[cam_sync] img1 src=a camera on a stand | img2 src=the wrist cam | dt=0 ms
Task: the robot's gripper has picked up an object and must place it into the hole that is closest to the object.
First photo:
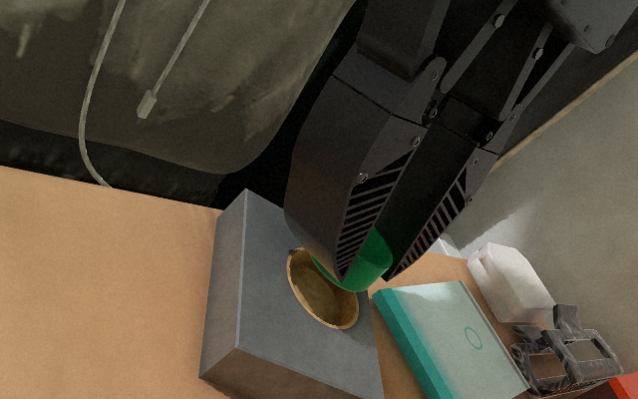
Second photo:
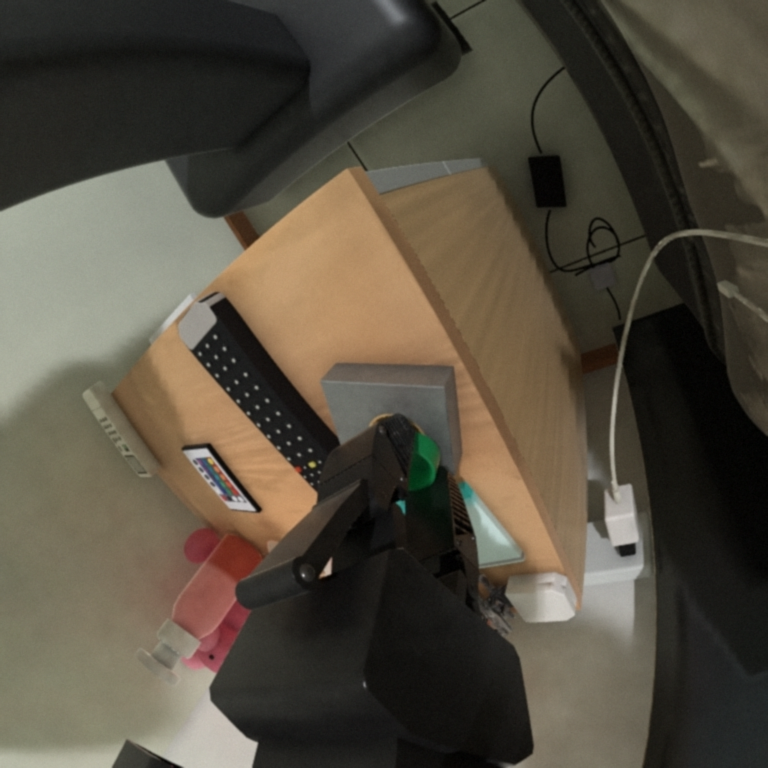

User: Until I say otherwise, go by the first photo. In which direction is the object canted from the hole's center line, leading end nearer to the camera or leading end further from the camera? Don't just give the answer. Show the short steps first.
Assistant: Leading end at (336, 262)
10 mm back along its center line: (353, 245)
If it were straight, that would be at (354, 248)
The difference has a component of 0.7 px further from the camera
At about 1.29 px/mm, that's 0.7 / 1.29 = 0.5 mm
Its back end leans asin(0.5 / 10) = 3° that way, so its leading end points nearer to the camera
Answer: Nearer
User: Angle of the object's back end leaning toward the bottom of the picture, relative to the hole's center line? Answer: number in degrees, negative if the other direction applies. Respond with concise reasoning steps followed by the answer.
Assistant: Leading end at (336, 262)
10 mm back along its center line: (353, 245)
If it were straight, that would be at (354, 248)
The difference has a component of 2.7 px toward the top of the picture
At about 2.68 px/mm, that's 2.7 / 2.68 = 1.0 mm
Its back end leans asin(1.0 / 10) = 6° that way, so its leading end points toward the bottom of the picture
Answer: -6
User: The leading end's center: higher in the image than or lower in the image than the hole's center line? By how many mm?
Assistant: Higher, 3.9 mm
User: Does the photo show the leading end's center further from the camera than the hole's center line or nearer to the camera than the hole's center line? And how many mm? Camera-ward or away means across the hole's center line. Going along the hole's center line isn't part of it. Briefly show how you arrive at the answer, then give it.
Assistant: The first photo: leading end at (336, 262), hole at (323, 286)
The second photo: leading end at (413, 451), hole at (397, 439)
Let g be the gap along the axis, d the offset away from the first photo's camera, and s the offset downward in the first photo
s ≈ -3.9 mm
In the first photo it looks 9.6 mm out along the axis: 0.83 g + 0.56 d + 0.01 s = 9.6
In the second photo it looks 10.6 mm across the axis (right is positive): 0.99 d - 0.15 s = 10.6
Solving: g = 4.8 mm, d = 10.1 mm
Answer: Further, 10.1 mm
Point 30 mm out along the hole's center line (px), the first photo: (380, 241)
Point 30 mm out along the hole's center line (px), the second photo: (376, 477)
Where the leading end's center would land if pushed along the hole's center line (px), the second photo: (415, 445)
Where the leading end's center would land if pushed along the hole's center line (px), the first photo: (328, 269)
